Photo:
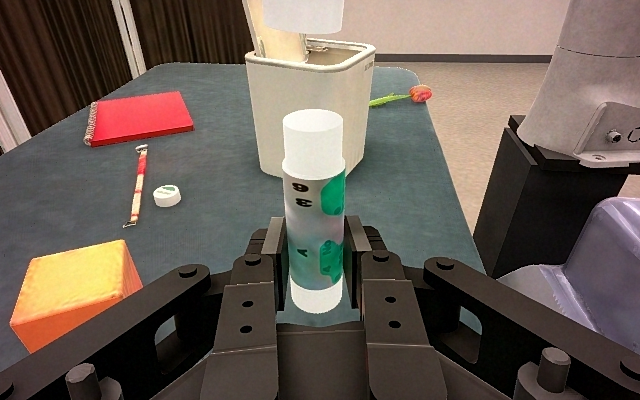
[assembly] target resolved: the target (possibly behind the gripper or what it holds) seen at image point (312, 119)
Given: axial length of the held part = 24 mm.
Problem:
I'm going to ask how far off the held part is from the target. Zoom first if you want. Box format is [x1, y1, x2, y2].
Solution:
[210, 0, 390, 180]
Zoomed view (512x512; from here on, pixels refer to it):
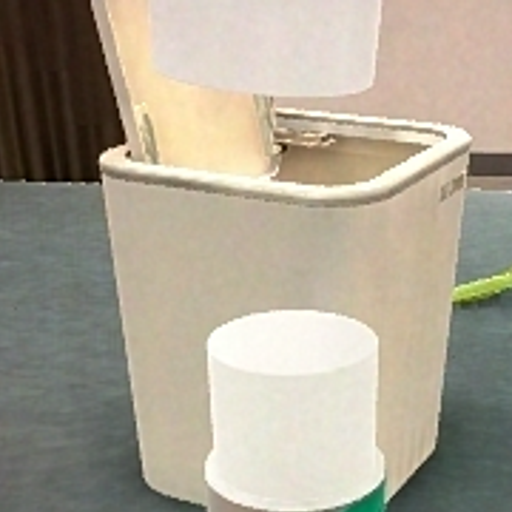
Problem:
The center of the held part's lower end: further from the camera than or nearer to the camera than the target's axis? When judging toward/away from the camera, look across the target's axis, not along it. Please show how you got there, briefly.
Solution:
Leading end at (262, 73), target at (292, 339)
Gap along the axis ≈ 28.3 mm
Pushed straight on, it lands at (269, 329)
Its miss has a component of 10.0 px further from the camera
Scale that way ≈ 3.19 px/mm
Offset = 10.0 / 3.19 = 3.1 mm
So: Further
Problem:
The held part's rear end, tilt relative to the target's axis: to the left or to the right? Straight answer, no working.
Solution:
Right
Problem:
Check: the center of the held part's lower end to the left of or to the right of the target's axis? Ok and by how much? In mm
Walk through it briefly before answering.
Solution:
Leading end at (262, 73), target at (292, 339)
Gap along the axis ≈ 28.3 mm
Pushed straight on, it lands at (269, 329)
Its miss has a component of 22.6 px to the left
Scale that way ≈ 8.38 px/mm
Offset = 22.6 / 8.38 = 2.7 mm
So: Left, 2.7 mm
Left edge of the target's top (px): (206, 340)
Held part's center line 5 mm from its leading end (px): (264, 20)
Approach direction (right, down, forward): [0.00, 0.83, 0.56]
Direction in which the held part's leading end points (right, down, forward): [-0.08, 0.82, 0.56]
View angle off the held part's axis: 80°
